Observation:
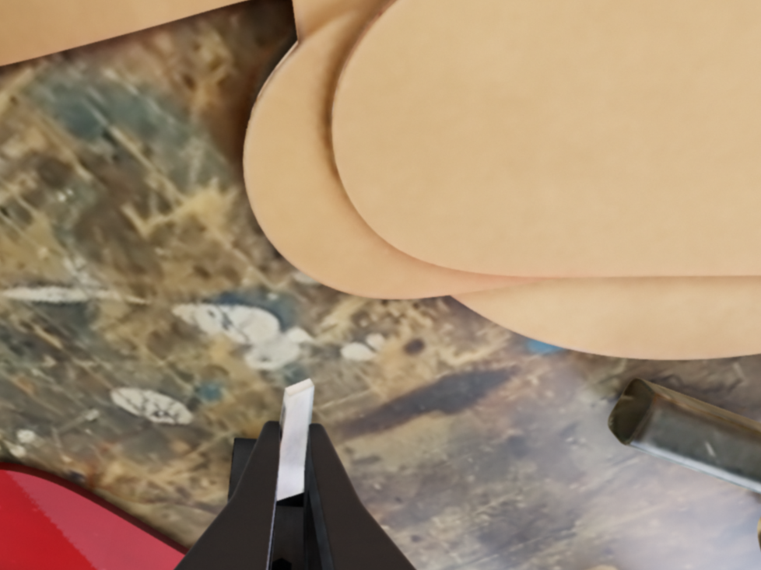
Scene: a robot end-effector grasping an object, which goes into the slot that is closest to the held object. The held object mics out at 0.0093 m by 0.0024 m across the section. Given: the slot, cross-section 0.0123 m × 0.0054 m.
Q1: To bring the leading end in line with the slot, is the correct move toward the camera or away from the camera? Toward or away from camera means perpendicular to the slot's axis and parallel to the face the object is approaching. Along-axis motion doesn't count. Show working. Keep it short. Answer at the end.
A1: Leading end at (286, 493), slot at (283, 497)
Gap along the axis ≈ 4.3 mm
Pushed straight in, it lands at (285, 505)
Its miss has a component of 7.4 px toward the camera
Scale that way ≈ 3.2 px/mm
Offset = 7.4 / 3.2 = 2.3 mm
So: Away
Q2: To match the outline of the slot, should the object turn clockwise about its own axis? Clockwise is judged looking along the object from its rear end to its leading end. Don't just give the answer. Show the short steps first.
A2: Across its leading end, its midline runs from (269, 499) to (303, 488)
Matched to the slot, that would run from (267, 492) to (305, 495)
So it's rolled about 25° counterclockwise
So: Yes
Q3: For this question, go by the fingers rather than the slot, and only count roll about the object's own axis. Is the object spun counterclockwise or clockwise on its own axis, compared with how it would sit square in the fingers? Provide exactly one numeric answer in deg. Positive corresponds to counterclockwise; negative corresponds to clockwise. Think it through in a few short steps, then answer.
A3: Across its leading end, its midline runs from (269, 499) to (303, 488)
Square in the fingers, that would run from (267, 492) to (305, 495)
So it's rolled about 24° counterclockwise
So: +24
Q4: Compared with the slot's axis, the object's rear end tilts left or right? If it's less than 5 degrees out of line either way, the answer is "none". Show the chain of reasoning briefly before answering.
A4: Leading end at (286, 493)
30 mm back along its center line: (296, 409)
If it were straight, that would be at (294, 406)
The difference has a component of 2.5 px right
At about 4.52 px/mm, that's 2.5 / 4.52 = 0.6 mm
Its rear end leans asin(0.6 / 30) = 1° that way, so its leading end points left
So: none
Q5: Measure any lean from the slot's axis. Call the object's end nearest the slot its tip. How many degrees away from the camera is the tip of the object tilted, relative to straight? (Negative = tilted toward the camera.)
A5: 2°
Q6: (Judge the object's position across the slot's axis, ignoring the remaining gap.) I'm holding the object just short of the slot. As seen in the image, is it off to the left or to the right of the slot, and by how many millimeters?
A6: To the right, 0.6 mm
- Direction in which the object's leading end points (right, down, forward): [-0.06, 0.78, 0.62]
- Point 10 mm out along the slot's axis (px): (285, 471)
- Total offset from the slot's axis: 2.4 mm
